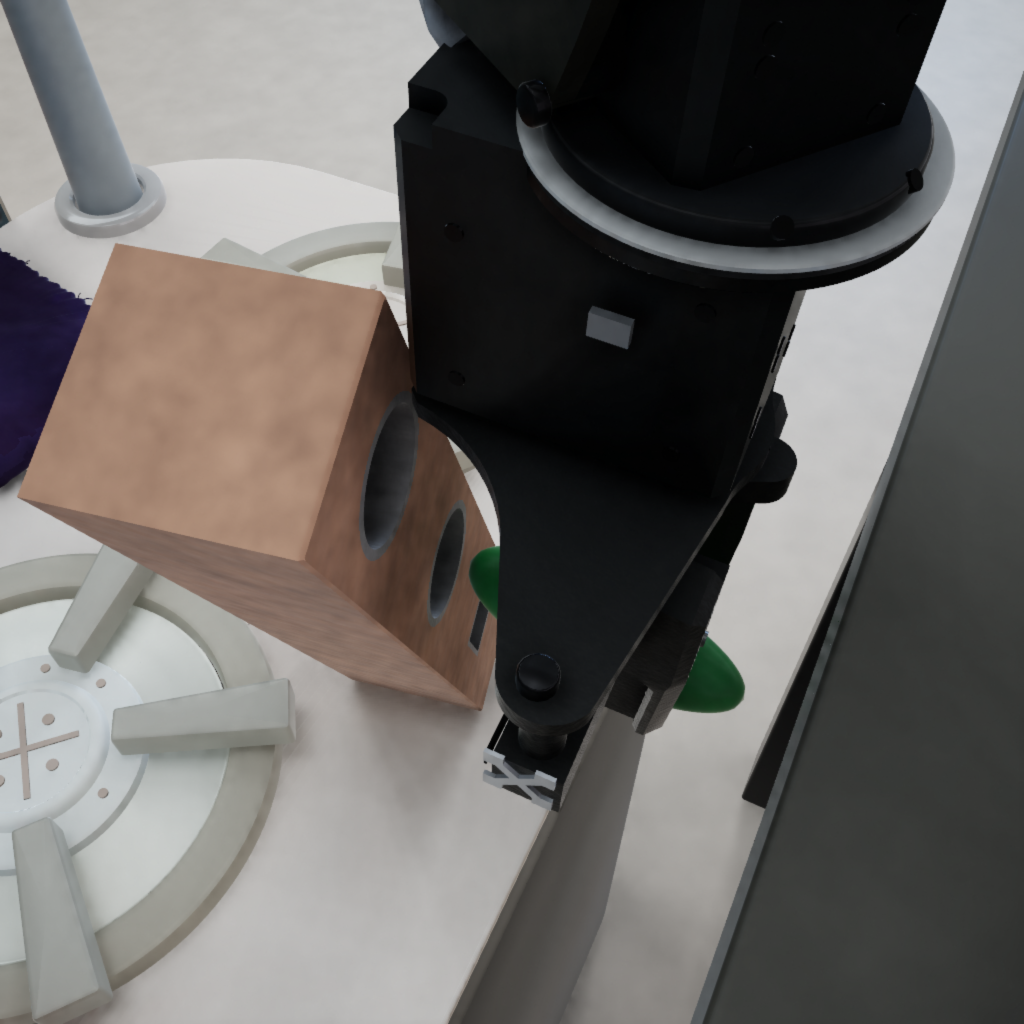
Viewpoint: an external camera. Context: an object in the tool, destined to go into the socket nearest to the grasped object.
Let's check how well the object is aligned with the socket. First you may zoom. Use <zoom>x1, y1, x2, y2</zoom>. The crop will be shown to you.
<zoom>300, 390, 850, 940</zoom>
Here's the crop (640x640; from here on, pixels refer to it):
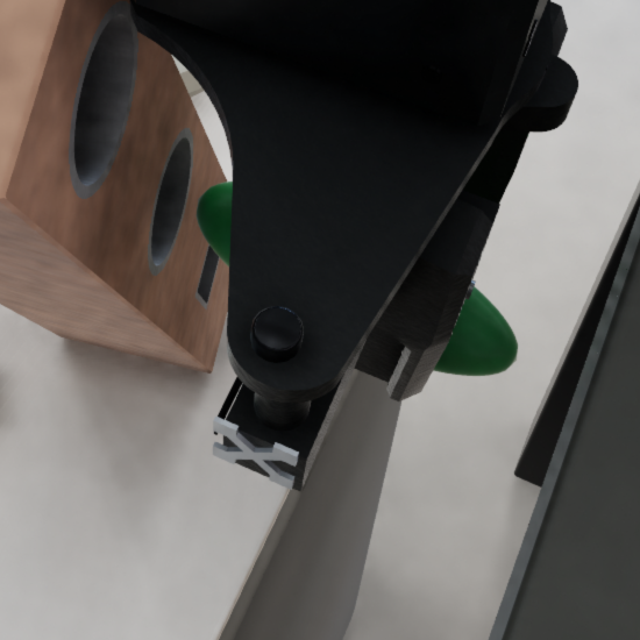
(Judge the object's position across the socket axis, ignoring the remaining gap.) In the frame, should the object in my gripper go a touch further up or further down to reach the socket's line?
down
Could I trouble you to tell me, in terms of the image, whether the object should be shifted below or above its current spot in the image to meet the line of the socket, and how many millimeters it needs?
Below, 1.4 mm
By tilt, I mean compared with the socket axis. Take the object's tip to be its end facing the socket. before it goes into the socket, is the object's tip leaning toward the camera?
yes
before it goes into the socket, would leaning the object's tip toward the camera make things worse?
yes
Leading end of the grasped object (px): [198, 198]
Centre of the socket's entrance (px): [171, 201]
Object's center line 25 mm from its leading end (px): [333, 267]
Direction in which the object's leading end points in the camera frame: [-0.89, -0.45, 0.10]
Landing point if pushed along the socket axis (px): [172, 193]
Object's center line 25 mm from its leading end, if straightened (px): [345, 231]
